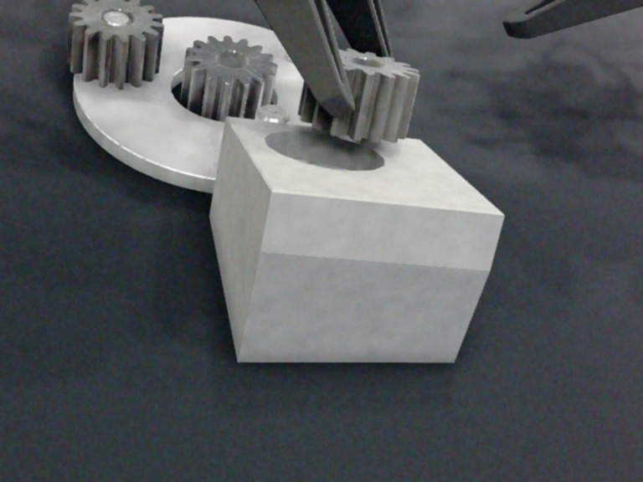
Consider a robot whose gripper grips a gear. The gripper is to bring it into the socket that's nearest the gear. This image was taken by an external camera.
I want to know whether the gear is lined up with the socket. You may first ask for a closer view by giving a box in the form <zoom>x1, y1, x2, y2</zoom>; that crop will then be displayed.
<zoom>210, 0, 500, 290</zoom>
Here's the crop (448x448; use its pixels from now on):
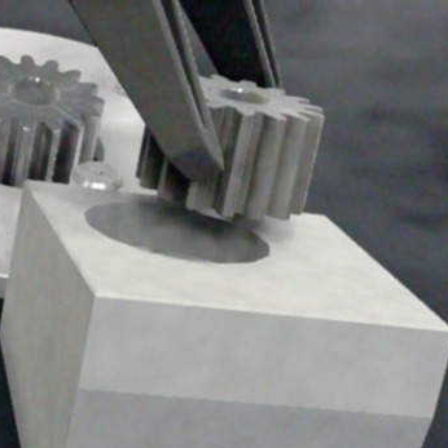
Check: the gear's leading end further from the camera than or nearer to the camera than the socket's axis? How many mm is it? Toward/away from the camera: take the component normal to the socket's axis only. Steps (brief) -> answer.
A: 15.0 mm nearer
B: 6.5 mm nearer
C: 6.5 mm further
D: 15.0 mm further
Leading end at (219, 193), socket at (177, 231)
Gap along the axis ≈ 7.6 mm
Pushed straight in, it lands at (213, 223)
Its miss has a component of 15.8 px further from the camera
Scale that way ≈ 1.05 px/mm
Offset = 15.8 / 1.05 = 15.0 mm
So: D
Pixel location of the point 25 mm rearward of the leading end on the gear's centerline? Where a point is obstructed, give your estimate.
(239, 95)
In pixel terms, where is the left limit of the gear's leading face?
(135, 176)
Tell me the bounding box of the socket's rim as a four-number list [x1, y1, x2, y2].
[84, 202, 269, 263]
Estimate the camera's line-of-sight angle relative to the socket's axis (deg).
75°
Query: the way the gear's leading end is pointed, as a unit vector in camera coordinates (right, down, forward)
[-0.19, 0.92, 0.35]
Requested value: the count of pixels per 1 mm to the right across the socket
4.2
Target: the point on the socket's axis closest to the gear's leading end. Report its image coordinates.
(183, 201)
